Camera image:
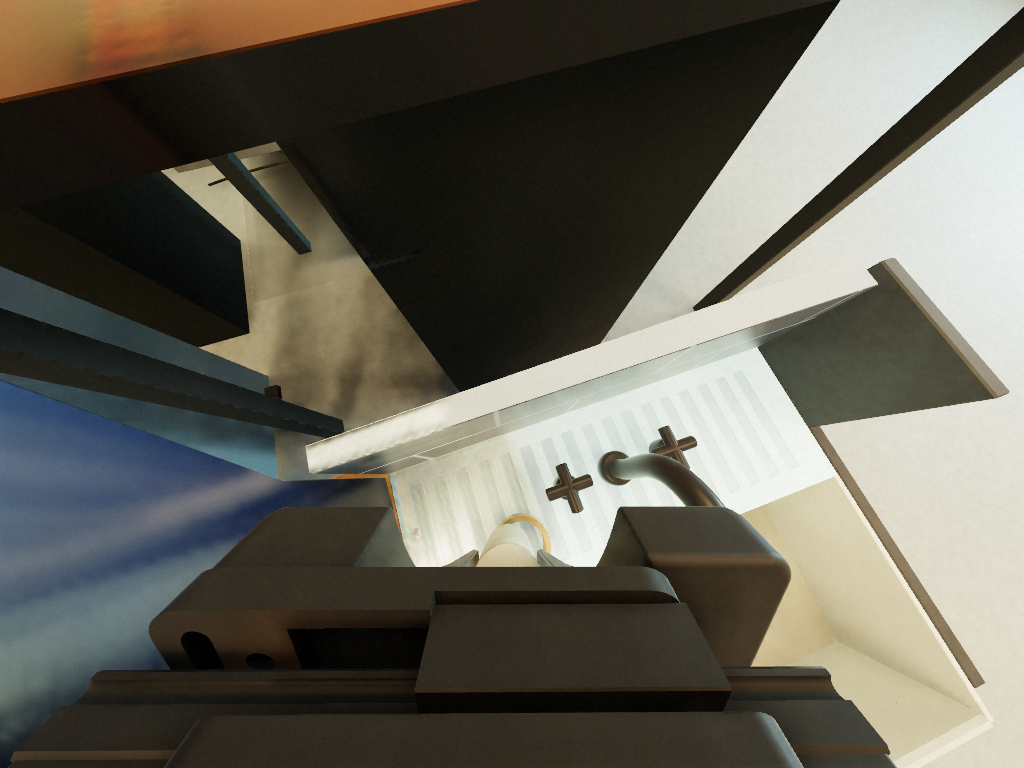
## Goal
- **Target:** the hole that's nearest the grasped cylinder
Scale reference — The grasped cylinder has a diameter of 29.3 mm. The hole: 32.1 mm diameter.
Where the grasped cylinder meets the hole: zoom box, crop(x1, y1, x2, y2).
crop(440, 490, 580, 630)
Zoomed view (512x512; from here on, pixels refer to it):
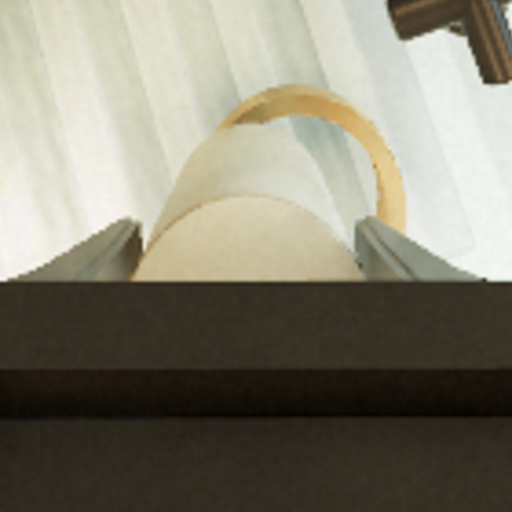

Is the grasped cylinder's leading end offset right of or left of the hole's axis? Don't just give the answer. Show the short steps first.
Leading end at [250, 209], hole at [300, 208]
Gap along the axis ≈ 3.7 mm
Pushed straight in, it lands at [250, 204]
Its miss has a component of 50.7 px left
Scale that way ≈ 5.26 px/mm
Offset = 50.7 / 5.26 = 9.6 mm
=> Left

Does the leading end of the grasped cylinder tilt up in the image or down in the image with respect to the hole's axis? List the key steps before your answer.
Leading end at [250, 209]
50 mm back along its center line: [249, 267]
If it were straight, that would be at [249, 291]
The difference has a component of 23.8 px up in the image
At about 7.92 px/mm, that's 23.8 / 7.92 = 3.0 mm
Its tail end leans asin(3.0 / 50) = 3° that way, so its leading end points down in the image
=> Down

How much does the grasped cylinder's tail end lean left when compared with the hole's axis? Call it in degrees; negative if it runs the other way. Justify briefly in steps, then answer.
Leading end at [250, 209]
50 mm back along its center line: [249, 267]
If it were straight, that would be at [249, 291]
The difference has a component of 0.4 px left
At about 6.97 px/mm, that's 0.4 / 6.97 = 0.1 mm
Its tail end leans asin(0.1 / 50) = 0° that way
=> 0

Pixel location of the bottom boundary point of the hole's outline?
[301, 306]

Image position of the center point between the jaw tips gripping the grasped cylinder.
[239, 246]

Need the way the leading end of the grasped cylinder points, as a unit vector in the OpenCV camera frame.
[-0.01, 0.35, 0.94]
